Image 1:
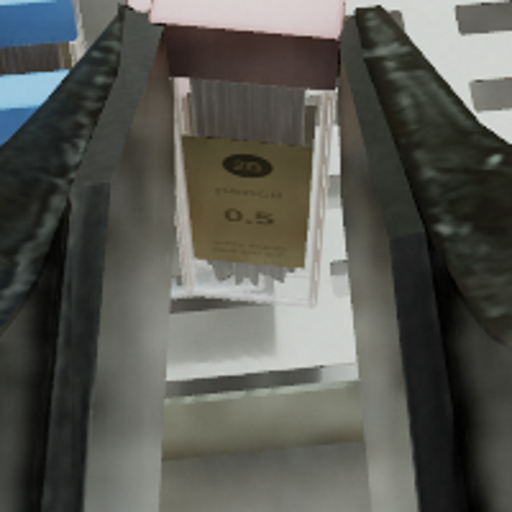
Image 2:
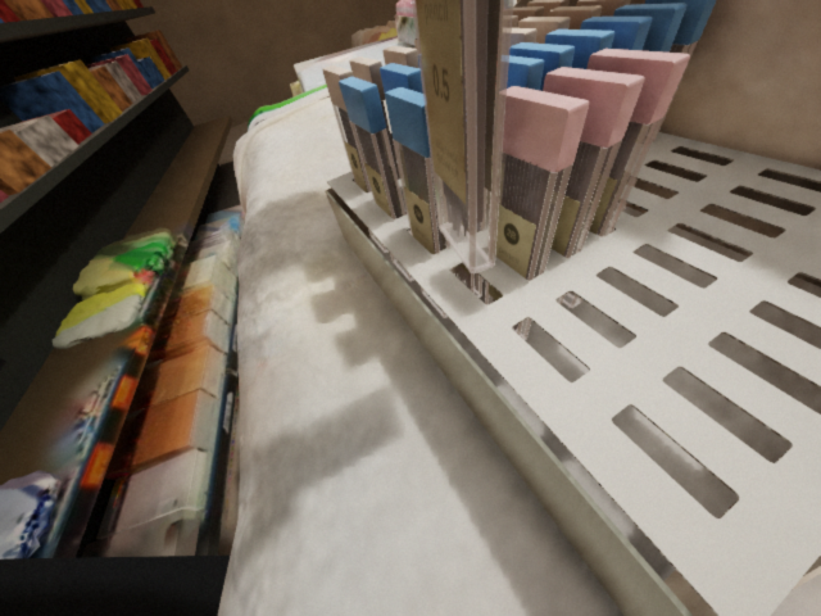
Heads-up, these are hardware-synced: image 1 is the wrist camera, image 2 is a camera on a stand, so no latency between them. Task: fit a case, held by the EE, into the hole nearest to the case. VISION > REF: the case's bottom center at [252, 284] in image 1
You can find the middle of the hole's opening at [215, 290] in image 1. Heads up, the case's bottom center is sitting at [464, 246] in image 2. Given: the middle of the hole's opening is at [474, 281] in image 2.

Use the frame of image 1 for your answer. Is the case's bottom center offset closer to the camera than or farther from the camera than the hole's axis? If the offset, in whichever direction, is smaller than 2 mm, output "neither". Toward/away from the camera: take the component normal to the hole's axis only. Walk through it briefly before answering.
Image 1: bottom at [252, 284], hole at [215, 290]
Image 2: bottom at [464, 246], hole at [474, 281]
Let g be the gap along the axis, d the offset away from image 1's camera, and s the offset to the right in image 1
s ≈ 5.2 mm
In image 1 it looks 0.6 mm out along the axis: 0.35 g + 0.94 d - 0.03 s = 0.6
In image 2 it looks 7.6 mm out along the axis: 0.7 g + 0.39 d - 0.6 s = 7.6
Solving: g = 18.8 mm, d = -6.2 mm
=> closer
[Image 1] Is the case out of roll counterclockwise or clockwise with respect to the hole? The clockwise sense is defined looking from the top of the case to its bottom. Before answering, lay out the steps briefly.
Across its bottom, its midline runs from [186, 278] to [318, 291]
Matched to the hole, that would run from [186, 291] to [318, 278]
So it's rolled about 12° clockwise
=> clockwise
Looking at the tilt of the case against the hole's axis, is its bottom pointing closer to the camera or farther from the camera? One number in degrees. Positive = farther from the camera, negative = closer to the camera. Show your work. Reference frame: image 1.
Bottom at [252, 284]
50 mm back along its center line: [249, 119]
If it were straight, that would be at [256, 117]
The difference has a component of 1.7 px closer to the camera
At about 8.38 px/mm, that's 1.7 / 8.38 = 0.2 mm
Its top leans asin(0.2 / 50) = 0° that way
=> 0
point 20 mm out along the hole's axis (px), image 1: [213, 239]
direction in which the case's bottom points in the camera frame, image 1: [0.01, 0.49, 0.87]
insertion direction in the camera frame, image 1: [0.00, 0.50, 0.87]
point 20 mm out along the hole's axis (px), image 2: [475, 220]
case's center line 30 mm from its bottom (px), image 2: [457, 72]
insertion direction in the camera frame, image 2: [0.16, 0.63, 0.76]
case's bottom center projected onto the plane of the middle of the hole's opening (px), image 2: [465, 303]
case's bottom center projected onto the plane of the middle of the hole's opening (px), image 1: [251, 331]
